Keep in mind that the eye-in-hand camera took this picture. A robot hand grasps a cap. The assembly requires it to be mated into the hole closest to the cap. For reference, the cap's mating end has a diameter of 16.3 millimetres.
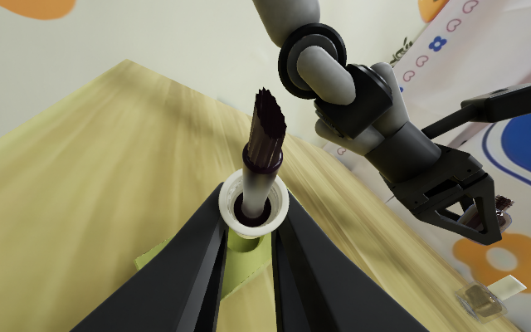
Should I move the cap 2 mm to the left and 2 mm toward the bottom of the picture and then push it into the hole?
Not yet. Tilt the cap's tail end 3° to the right and 6° toward the top of the picture, pivoting on its leading end. Then make that move, and slide it straight in.
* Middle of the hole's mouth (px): (243, 228)
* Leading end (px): (250, 219)
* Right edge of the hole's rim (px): (265, 229)
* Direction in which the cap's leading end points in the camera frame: [-0.10, 0.38, 0.92]
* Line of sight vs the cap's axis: 7°

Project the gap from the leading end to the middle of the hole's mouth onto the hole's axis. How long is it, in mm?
Unclear when looking along the axis: roughly 6 to 17 mm. A side view would settle it.
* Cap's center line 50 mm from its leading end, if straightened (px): (270, 165)
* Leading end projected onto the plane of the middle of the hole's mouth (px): (248, 223)
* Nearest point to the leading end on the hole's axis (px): (244, 225)
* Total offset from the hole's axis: 3 mm
